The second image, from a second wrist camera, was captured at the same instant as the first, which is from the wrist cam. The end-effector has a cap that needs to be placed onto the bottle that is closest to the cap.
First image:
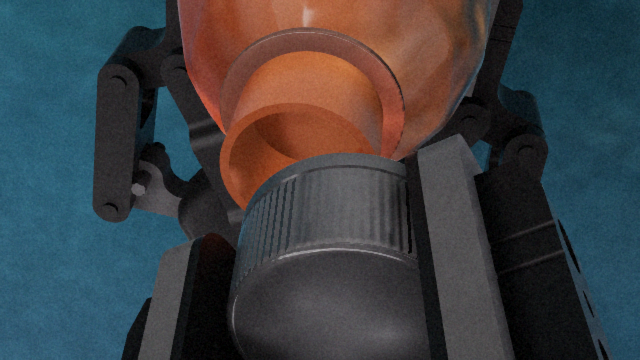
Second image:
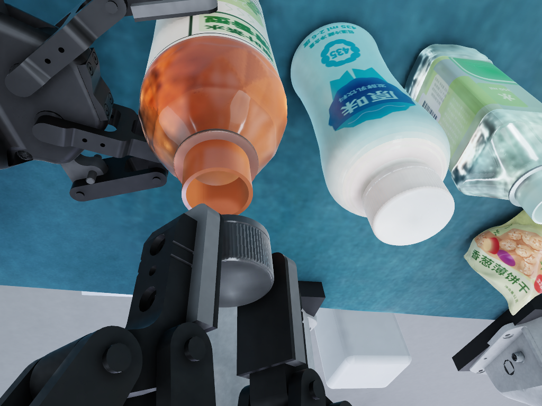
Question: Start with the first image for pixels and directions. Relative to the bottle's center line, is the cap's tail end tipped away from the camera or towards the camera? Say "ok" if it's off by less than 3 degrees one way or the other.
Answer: ok
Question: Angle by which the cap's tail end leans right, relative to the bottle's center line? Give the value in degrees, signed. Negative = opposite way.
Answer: +4
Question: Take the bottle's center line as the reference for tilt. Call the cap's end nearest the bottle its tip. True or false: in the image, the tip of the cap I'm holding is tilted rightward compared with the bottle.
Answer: False
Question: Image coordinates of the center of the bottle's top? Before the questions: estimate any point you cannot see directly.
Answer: [298, 172]
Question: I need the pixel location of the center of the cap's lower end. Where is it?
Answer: [348, 237]
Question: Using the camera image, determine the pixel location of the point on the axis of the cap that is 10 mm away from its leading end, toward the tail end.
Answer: [347, 290]
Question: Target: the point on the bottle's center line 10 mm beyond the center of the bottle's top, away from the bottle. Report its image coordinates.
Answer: [289, 212]
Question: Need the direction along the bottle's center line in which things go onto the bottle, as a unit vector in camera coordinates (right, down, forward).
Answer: [0.11, -0.59, 0.80]
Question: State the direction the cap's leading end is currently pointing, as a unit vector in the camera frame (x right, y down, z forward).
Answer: [0.05, -0.62, 0.78]
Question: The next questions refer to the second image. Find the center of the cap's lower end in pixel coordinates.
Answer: [226, 242]
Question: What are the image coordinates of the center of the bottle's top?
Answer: [217, 195]
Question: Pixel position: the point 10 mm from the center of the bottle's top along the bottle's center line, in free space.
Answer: [218, 215]
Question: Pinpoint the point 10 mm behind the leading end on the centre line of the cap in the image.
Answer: [226, 267]
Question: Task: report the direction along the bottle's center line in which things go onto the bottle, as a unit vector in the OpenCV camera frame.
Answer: [-0.12, -0.69, 0.72]
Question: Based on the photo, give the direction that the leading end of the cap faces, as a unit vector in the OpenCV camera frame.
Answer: [-0.10, -0.73, 0.67]
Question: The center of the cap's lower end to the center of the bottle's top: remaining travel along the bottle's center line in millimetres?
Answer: 14.6 mm
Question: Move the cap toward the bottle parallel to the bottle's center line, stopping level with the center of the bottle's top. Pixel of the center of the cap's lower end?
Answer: [224, 212]
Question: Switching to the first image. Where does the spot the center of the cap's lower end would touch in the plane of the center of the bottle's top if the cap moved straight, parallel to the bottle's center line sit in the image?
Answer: [356, 175]
